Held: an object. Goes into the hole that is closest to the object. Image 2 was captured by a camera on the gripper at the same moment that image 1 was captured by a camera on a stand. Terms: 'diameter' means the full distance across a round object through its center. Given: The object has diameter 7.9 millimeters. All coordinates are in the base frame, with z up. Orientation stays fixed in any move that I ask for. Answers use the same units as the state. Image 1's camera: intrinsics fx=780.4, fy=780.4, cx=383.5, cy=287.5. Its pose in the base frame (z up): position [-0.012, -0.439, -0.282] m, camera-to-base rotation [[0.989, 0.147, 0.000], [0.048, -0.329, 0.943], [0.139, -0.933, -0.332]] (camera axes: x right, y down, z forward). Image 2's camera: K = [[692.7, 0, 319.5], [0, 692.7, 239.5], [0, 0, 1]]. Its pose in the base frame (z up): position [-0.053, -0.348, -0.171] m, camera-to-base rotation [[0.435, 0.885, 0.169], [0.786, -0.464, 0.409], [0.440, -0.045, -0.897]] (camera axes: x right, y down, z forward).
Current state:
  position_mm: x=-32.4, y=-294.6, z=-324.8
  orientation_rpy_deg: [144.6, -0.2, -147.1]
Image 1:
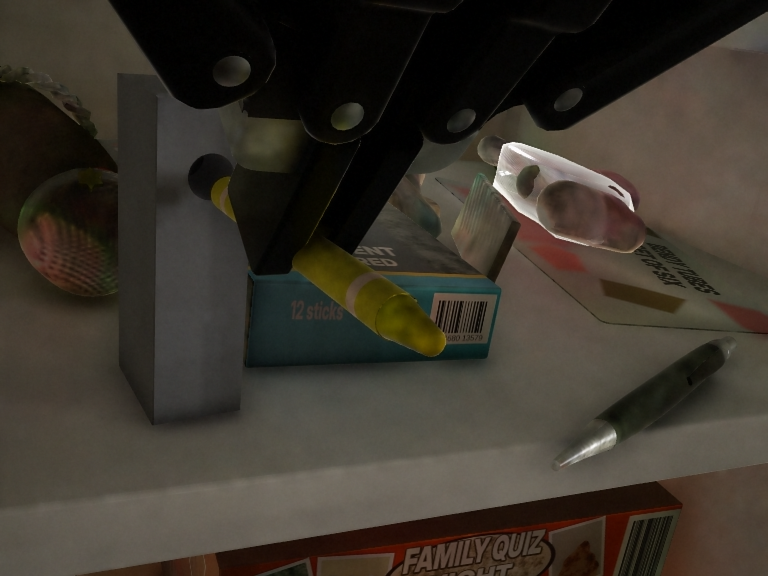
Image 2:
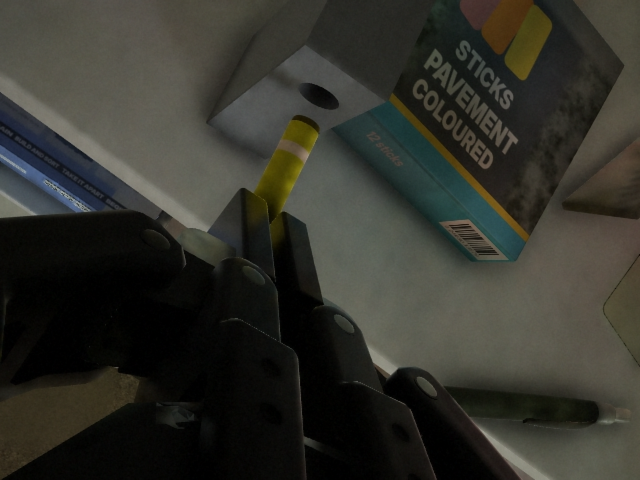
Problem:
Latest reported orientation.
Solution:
[144.6, -0.2, -147.1]

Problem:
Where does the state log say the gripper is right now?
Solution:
x=-32.4, y=-294.6, z=-324.8
